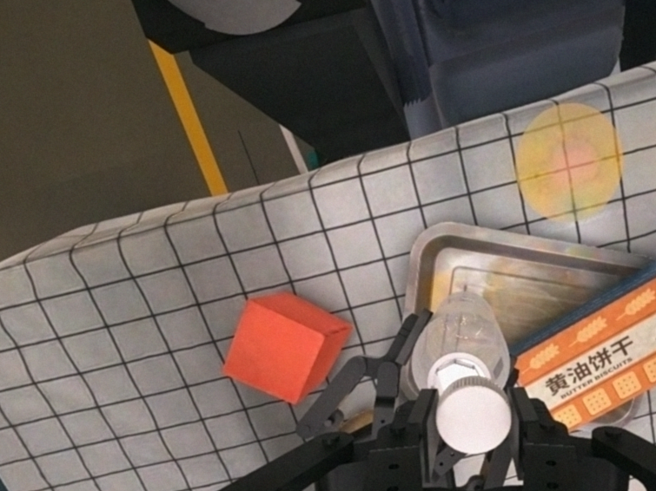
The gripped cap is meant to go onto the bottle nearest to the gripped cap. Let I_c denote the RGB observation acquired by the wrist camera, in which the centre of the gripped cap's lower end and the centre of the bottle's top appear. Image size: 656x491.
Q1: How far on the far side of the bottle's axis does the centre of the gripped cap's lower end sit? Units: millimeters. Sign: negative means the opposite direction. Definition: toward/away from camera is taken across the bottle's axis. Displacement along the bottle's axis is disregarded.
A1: 2.8
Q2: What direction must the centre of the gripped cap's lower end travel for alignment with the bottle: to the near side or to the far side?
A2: near side
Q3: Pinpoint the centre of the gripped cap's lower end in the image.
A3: (473, 408)
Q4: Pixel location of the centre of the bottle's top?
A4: (456, 390)
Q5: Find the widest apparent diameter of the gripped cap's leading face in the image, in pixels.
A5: 71 px
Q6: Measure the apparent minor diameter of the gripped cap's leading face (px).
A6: 65 px
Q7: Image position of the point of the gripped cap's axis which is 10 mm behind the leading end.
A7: (473, 418)
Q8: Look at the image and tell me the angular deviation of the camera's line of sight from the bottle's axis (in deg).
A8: 20 deg
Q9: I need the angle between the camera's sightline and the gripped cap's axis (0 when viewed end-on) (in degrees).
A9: 22 deg
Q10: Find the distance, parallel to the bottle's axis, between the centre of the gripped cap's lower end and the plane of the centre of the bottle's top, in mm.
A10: 13.6 mm
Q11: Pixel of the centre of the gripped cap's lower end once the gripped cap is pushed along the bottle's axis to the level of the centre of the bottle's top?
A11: (473, 397)
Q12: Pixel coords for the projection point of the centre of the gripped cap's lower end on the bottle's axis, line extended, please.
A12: (455, 401)
